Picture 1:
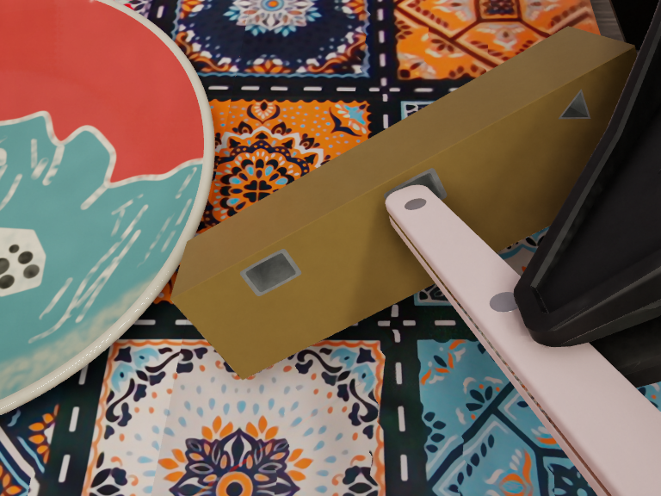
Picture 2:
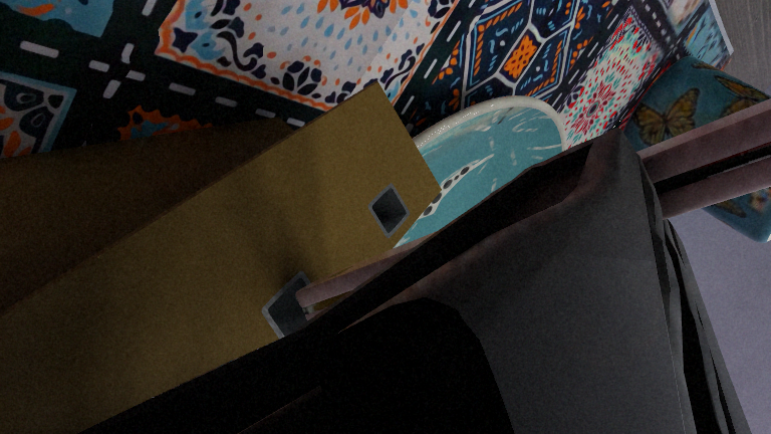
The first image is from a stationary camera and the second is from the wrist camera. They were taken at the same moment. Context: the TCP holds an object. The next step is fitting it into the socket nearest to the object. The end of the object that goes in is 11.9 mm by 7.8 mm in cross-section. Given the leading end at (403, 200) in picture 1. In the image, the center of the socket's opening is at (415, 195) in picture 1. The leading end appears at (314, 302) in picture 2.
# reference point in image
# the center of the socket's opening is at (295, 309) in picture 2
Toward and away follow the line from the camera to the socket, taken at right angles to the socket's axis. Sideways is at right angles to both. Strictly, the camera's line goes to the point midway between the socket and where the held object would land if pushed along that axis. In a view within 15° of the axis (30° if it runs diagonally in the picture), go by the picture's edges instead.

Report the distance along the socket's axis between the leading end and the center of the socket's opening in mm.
1.8 mm
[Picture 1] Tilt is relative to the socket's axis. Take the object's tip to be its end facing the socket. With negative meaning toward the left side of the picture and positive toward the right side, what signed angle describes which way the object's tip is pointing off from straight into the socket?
-7°
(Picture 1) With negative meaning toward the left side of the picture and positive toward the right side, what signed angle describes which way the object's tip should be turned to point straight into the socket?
+7°
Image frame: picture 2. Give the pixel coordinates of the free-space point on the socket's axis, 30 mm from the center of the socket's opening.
(413, 265)
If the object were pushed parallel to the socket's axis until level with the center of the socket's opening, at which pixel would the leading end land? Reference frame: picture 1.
(402, 197)
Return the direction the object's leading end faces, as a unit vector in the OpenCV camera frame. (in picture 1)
[-0.22, -0.45, 0.87]
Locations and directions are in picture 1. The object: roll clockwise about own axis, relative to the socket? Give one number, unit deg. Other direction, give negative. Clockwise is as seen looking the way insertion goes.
12
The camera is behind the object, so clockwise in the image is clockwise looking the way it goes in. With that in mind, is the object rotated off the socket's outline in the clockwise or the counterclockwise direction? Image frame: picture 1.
It's rotated off in the clockwise direction.
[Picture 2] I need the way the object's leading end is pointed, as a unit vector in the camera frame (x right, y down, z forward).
[-0.68, 0.31, 0.67]
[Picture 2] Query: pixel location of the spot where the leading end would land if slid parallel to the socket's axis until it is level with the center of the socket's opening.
(307, 305)
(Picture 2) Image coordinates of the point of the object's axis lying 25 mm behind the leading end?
(399, 272)
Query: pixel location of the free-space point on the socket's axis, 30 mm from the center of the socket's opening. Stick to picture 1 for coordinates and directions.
(445, 249)
